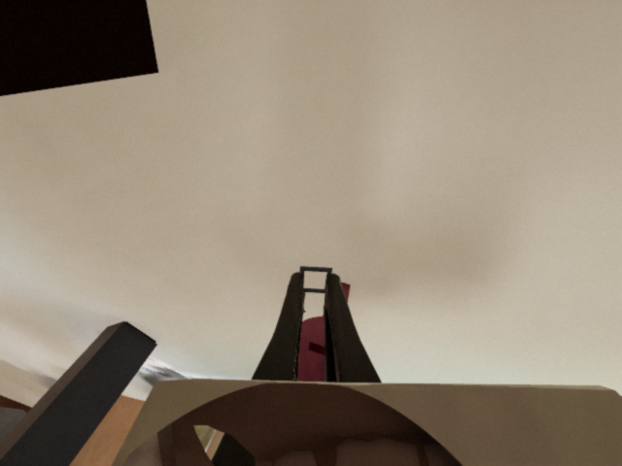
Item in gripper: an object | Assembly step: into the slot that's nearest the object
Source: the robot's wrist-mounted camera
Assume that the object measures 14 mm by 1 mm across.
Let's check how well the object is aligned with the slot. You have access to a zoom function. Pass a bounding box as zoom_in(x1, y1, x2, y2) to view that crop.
zoom_in(240, 210, 390, 360)
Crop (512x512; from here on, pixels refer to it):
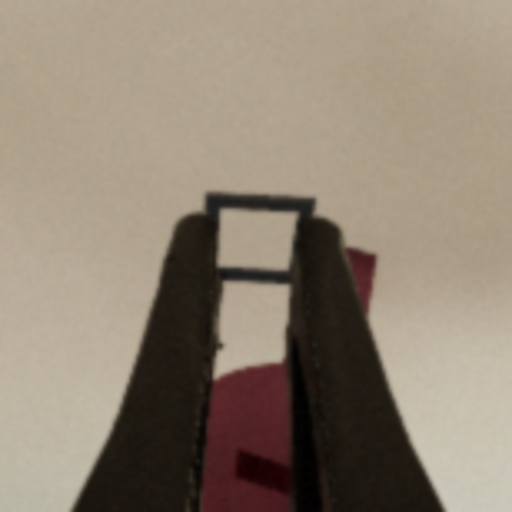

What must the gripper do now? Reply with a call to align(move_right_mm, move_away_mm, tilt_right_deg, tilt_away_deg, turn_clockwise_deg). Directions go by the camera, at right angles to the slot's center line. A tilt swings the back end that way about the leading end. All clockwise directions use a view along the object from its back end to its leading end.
align(9.1, -10.3, 0, 6, 17)

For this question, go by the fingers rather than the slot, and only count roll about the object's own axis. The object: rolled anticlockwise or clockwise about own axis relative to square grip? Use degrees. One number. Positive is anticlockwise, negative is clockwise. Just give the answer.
-1
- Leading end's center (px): x=252, y=279
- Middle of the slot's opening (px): x=286, y=479
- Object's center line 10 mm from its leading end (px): x=256, y=238
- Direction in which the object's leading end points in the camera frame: [-0.05, 0.70, 0.71]
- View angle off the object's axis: 32°
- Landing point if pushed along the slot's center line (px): x=239, y=411
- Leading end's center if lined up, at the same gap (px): x=309, y=351
